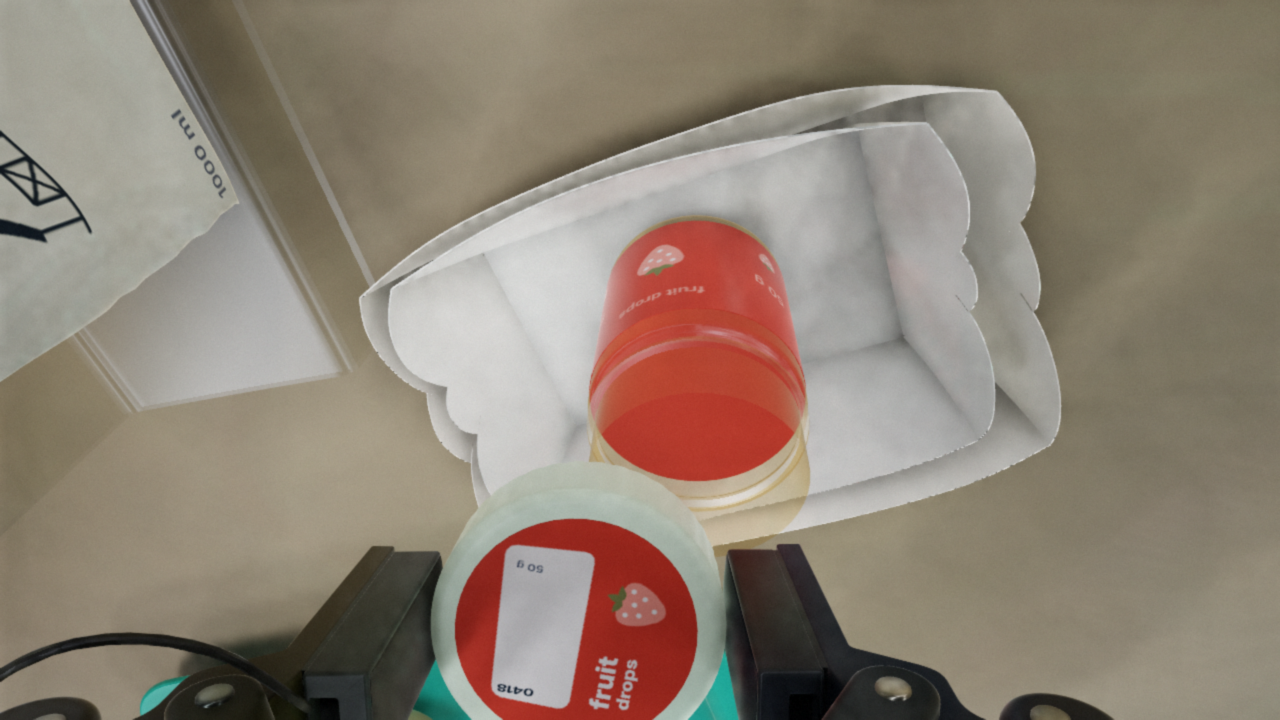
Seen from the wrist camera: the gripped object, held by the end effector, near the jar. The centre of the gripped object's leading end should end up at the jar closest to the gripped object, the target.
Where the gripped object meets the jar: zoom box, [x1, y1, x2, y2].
[300, 40, 980, 720]
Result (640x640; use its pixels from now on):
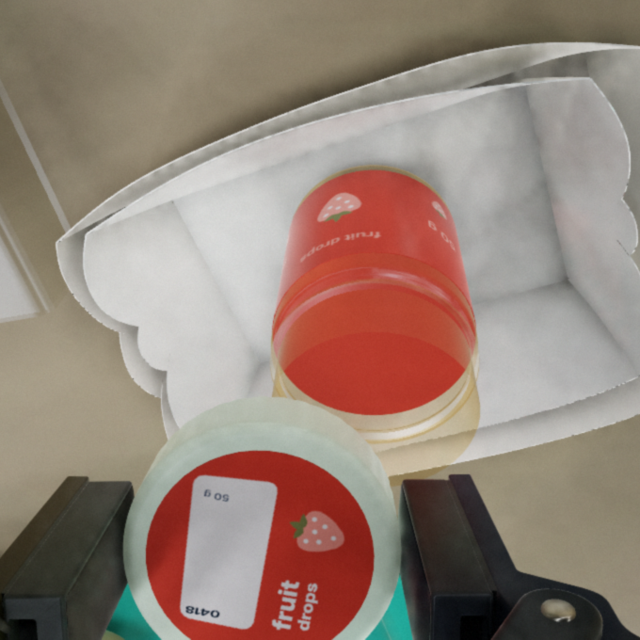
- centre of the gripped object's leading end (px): (267, 517)
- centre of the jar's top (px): (374, 416)
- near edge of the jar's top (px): (383, 331)
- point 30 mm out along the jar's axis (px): (377, 523)
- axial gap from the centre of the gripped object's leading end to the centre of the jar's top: 0.0180 m
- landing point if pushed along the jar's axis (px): (275, 457)
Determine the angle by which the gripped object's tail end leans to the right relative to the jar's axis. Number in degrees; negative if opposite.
1.3
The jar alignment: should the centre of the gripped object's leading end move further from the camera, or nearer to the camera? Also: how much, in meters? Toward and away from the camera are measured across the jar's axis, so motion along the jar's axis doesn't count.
0.0148 m nearer
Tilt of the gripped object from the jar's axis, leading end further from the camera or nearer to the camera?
further
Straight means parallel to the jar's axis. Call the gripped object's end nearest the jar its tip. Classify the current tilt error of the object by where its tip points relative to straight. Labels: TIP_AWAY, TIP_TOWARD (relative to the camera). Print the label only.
TIP_AWAY
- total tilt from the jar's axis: 24.2 deg
